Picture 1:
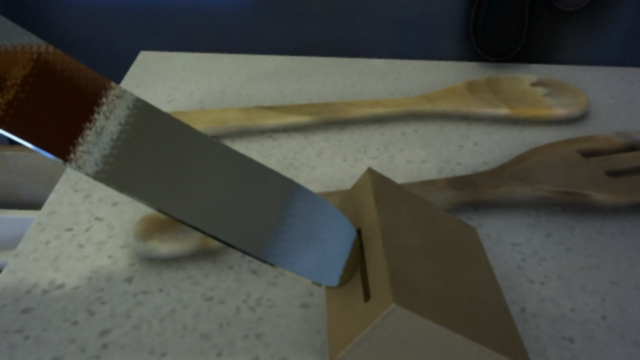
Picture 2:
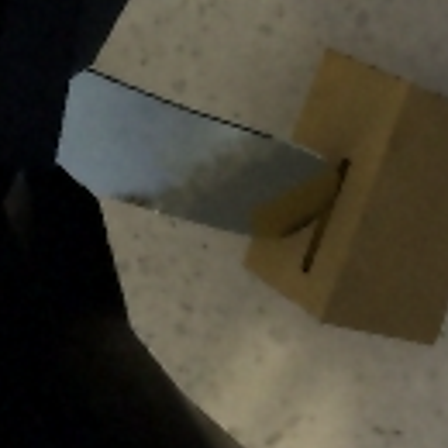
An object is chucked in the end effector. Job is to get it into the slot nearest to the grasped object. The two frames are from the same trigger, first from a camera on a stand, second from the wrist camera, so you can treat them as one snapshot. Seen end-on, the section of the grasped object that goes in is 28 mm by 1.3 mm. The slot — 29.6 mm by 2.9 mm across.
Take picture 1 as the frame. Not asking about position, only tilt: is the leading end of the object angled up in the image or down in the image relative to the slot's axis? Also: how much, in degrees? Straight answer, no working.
0°
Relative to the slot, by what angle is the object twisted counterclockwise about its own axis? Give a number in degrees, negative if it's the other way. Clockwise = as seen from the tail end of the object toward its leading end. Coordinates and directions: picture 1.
-21
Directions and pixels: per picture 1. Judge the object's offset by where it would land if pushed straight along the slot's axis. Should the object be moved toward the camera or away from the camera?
toward the camera
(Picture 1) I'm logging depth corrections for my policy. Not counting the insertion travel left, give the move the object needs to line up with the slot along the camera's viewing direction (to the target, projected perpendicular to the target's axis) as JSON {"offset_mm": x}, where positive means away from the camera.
{"offset_mm": -2}
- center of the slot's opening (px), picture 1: (362, 262)
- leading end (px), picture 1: (359, 259)
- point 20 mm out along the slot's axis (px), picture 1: (302, 233)
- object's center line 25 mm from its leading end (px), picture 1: (284, 223)
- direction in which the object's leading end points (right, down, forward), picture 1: [0.83, 0.44, 0.34]
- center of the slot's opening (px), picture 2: (325, 214)
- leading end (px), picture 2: (325, 207)
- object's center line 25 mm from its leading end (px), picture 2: (259, 188)
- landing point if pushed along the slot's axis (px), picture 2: (326, 207)
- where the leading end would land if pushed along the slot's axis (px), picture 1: (360, 259)
